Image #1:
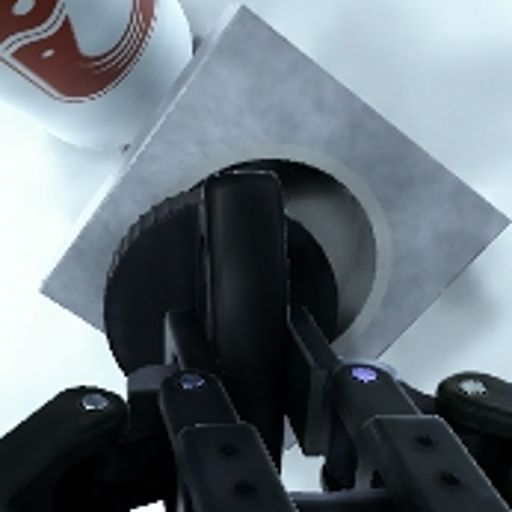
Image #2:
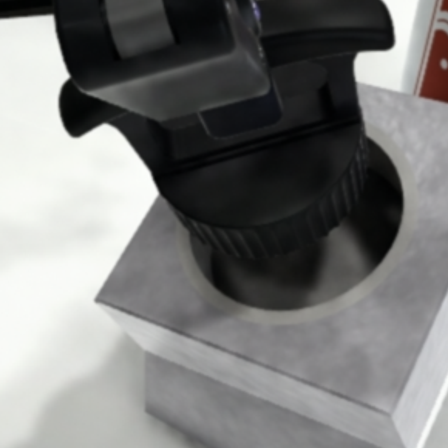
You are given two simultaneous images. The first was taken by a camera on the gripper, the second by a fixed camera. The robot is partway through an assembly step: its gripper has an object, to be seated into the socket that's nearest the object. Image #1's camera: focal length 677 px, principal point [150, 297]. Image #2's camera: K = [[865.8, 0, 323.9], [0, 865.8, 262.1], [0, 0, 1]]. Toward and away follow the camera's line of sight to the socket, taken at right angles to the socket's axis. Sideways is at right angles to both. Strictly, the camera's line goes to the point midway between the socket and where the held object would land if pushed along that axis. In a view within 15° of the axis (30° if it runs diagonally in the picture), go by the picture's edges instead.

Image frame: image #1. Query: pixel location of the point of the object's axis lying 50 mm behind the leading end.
[238, 357]

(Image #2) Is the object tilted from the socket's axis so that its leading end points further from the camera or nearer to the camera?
Further

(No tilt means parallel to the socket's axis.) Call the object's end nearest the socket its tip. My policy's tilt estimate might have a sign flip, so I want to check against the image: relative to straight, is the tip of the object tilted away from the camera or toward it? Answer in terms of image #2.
The tip is tilted away from the camera.

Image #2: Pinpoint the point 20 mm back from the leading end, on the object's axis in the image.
[253, 134]

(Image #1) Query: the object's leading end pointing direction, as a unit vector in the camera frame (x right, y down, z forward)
[-0.05, -0.35, 0.94]

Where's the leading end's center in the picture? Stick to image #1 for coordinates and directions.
[212, 290]

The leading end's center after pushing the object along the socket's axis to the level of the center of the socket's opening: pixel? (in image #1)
[211, 285]

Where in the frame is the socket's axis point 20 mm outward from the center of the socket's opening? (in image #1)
[272, 293]

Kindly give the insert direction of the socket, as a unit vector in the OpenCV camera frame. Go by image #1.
[0.02, -0.39, 0.92]

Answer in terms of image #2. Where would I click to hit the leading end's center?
[267, 167]

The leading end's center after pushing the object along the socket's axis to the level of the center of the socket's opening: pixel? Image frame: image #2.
[270, 174]

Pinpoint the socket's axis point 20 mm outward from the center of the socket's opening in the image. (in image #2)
[277, 176]

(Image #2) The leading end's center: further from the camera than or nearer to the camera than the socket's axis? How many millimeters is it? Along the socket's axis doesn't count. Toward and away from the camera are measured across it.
Further, 17.5 mm

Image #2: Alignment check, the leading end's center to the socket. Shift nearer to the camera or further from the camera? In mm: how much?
Nearer, 17.5 mm

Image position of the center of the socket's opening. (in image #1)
[263, 269]

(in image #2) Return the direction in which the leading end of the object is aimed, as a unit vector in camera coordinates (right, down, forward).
[0.16, 0.42, 0.89]

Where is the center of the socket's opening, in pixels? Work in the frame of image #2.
[293, 210]

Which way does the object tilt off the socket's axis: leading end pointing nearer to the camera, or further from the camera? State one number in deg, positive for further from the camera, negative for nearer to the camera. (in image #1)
1

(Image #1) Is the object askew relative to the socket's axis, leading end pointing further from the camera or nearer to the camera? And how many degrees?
Further, 1°
